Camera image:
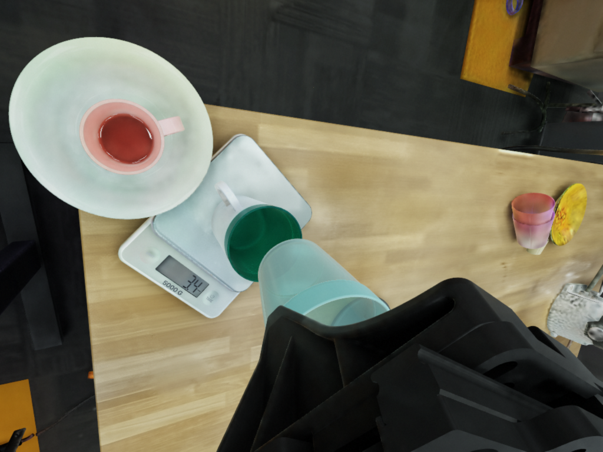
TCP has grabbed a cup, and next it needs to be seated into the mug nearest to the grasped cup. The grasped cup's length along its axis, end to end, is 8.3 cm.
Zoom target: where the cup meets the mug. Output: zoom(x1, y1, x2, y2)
zoom(160, 190, 360, 390)
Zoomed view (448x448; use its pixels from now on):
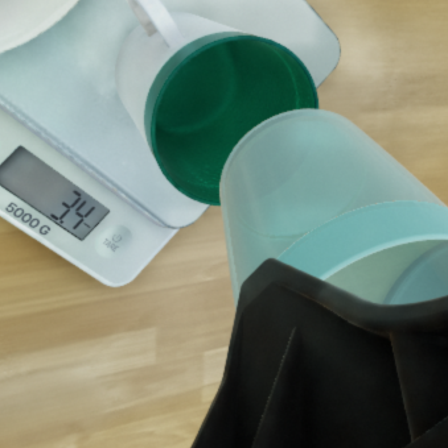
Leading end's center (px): (296, 175)
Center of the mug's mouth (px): (240, 123)
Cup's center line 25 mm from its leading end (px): (319, 218)
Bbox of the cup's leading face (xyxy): [219, 106, 367, 238]
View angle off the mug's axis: 27°
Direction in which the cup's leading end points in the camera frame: [-0.32, -0.43, 0.85]
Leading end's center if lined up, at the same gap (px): (293, 166)
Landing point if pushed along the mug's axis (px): (242, 131)

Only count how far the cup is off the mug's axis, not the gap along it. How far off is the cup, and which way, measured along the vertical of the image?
3.7 mm toward the bottom

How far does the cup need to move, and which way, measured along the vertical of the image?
3.7 mm toward the top

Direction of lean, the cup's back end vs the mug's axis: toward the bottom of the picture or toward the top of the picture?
Down

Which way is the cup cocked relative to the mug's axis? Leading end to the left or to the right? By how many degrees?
8° right
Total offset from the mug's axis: 3.8 mm
